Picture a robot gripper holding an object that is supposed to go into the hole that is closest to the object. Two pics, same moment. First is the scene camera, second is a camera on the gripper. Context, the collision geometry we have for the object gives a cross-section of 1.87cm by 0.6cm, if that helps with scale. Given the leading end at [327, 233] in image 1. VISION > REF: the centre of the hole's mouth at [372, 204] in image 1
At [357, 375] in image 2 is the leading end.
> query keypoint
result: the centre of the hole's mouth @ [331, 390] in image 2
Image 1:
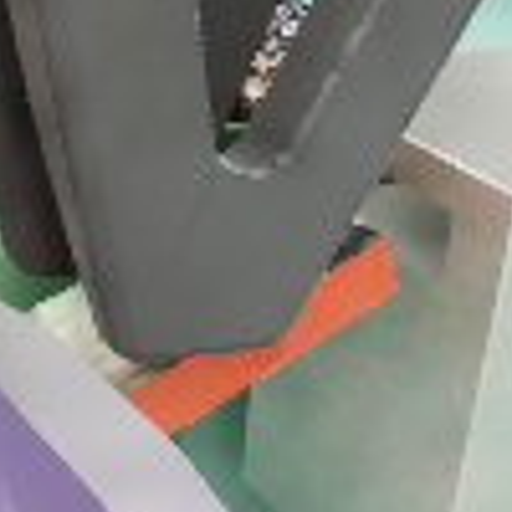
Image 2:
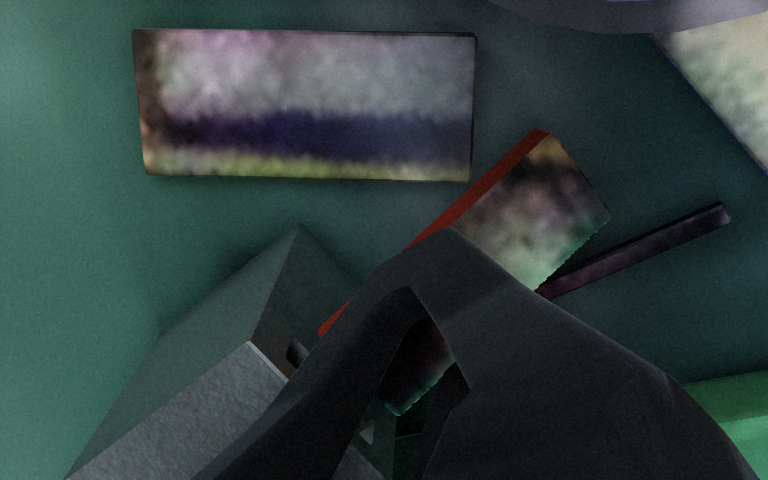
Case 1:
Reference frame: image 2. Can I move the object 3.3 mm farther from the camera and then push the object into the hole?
No. That move goes the wrong way. Tilt the object's tail end 7.5 deg down in the image and 16.9 deg closer to the camera, pivoting on its leading end. Turn it 10.2 deg clockwise, as seen from its tail end. Shift the object 3.3 mm closer to the camera. Then push it straight in.
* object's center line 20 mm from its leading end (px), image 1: [142, 342]
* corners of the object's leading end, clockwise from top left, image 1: [262, 181], [386, 230], [401, 290], [278, 234]
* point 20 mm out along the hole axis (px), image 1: [181, 245]
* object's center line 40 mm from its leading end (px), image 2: [543, 201]
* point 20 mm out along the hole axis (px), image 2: [433, 317]
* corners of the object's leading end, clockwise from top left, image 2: [314, 330], [387, 402], [399, 420], [323, 346]
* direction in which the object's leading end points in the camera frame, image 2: [-0.73, 0.68, -0.03]
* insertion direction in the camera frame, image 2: [-0.76, 0.58, 0.27]
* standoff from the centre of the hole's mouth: 3.4 mm
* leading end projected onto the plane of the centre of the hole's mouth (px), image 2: [340, 387]
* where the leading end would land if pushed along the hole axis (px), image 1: [357, 226]
